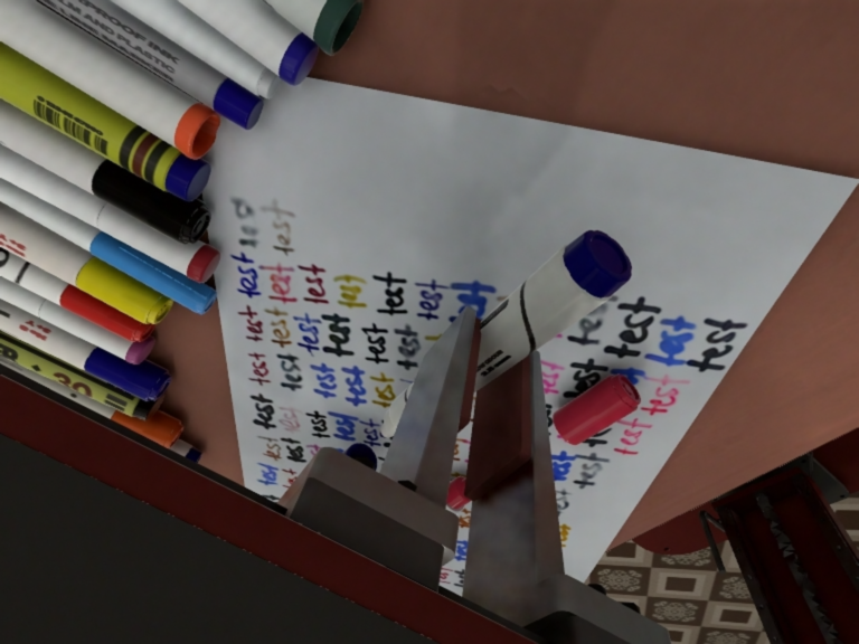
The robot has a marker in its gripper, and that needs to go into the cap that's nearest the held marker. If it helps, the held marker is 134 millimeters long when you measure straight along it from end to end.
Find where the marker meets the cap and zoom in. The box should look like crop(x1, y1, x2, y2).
crop(320, 380, 440, 500)
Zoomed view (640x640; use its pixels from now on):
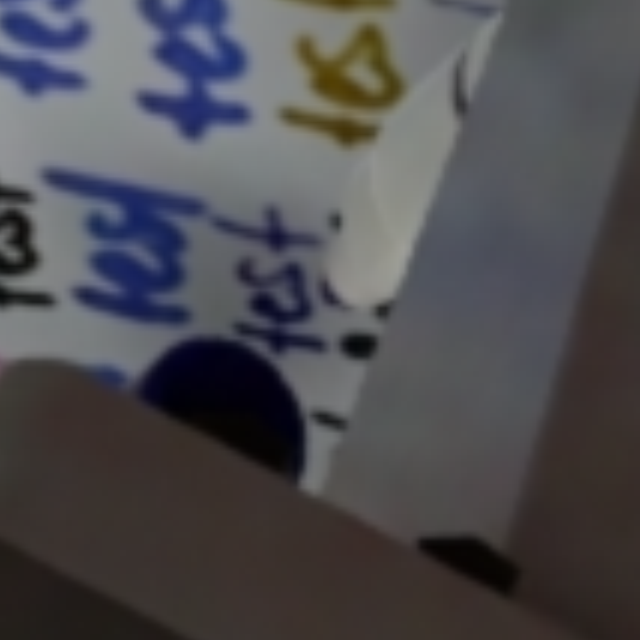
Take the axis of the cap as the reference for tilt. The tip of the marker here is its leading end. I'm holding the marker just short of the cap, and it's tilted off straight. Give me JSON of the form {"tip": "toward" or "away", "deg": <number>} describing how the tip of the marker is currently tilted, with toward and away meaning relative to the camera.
{"tip": "away", "deg": 16}
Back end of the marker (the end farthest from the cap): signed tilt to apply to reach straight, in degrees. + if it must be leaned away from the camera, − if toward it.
16°
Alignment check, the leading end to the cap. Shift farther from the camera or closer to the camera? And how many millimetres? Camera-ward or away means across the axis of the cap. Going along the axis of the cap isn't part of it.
Closer, 2 mm
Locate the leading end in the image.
(328, 296)
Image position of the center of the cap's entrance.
(230, 422)
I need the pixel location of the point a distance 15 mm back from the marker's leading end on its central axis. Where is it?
(402, 237)
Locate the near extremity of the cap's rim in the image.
(179, 463)
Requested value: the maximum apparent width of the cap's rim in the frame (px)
162 px
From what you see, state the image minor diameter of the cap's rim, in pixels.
125 px
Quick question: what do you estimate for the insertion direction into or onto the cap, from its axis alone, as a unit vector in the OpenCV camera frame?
[-0.61, 0.58, 0.54]
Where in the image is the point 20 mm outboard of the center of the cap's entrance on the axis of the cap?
(362, 316)
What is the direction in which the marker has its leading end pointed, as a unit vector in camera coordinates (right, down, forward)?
[-0.46, 0.48, 0.75]
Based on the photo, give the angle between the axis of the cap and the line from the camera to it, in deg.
41 degrees
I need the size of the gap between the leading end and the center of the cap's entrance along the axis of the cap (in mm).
16 mm
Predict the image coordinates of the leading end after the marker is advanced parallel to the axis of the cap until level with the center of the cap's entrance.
(221, 382)
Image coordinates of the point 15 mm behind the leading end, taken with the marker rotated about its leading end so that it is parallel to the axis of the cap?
(434, 210)
